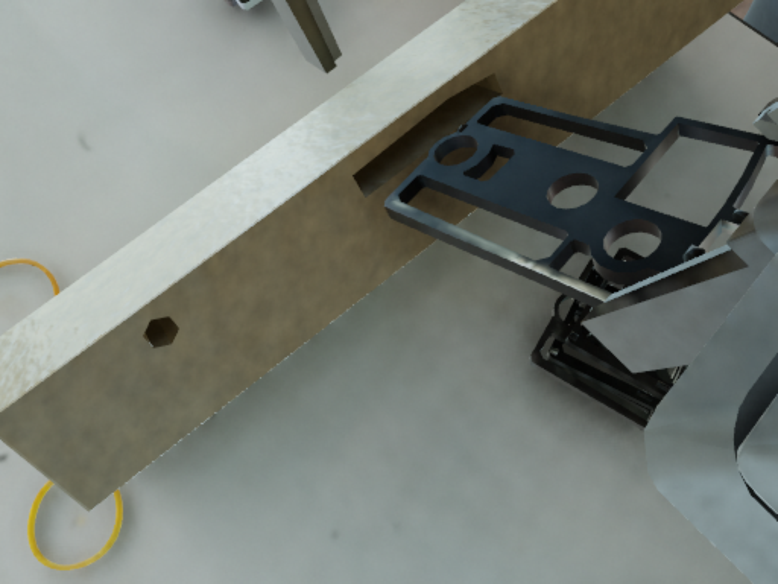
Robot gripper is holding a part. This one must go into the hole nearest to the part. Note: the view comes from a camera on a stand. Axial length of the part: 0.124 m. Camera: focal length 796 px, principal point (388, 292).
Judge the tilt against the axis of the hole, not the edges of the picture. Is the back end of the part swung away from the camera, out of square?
Yes
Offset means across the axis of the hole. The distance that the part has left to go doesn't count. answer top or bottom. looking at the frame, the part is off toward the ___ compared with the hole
bottom
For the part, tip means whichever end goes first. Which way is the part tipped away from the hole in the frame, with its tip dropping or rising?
dropping
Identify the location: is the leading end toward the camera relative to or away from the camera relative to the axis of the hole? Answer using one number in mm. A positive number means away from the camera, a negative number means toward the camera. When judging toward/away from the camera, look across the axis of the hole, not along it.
-2.6
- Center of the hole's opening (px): (428, 131)
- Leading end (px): (435, 151)
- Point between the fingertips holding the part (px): (708, 228)
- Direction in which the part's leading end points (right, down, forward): [-0.66, -0.35, 0.66]
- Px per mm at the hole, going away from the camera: 3.5
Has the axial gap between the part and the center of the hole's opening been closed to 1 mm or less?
No
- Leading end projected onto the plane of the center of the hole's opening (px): (414, 141)
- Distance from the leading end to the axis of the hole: 4.2 mm
